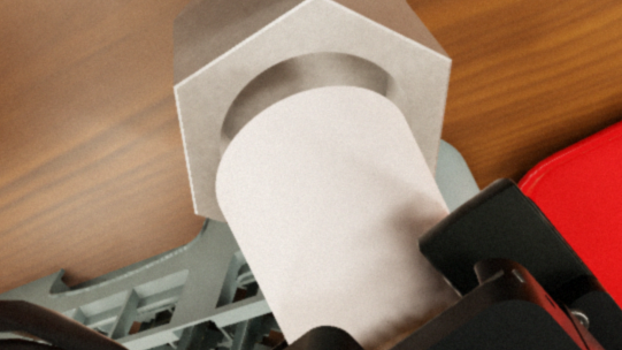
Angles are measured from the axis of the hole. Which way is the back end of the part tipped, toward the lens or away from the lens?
Away from the lens
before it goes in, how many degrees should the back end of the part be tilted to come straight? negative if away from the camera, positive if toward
+8°
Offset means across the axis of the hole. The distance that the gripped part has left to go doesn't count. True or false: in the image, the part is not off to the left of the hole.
False
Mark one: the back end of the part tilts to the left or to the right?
right
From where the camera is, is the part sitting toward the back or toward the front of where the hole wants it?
front
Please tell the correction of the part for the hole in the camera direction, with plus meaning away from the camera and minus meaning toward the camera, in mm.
+5 mm
